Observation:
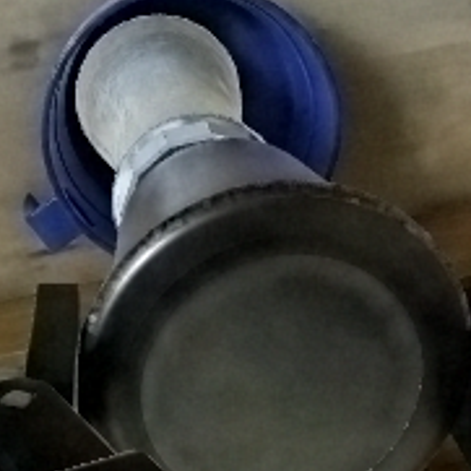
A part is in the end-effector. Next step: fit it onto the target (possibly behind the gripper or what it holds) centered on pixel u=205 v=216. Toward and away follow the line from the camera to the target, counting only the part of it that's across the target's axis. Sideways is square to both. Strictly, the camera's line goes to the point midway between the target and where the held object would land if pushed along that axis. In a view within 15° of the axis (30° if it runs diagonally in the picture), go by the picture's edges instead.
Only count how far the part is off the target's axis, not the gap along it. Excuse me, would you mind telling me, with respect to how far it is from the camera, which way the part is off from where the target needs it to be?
Too near the camera
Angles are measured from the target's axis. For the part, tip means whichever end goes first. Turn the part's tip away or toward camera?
toward
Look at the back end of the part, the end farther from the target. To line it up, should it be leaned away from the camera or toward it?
Away
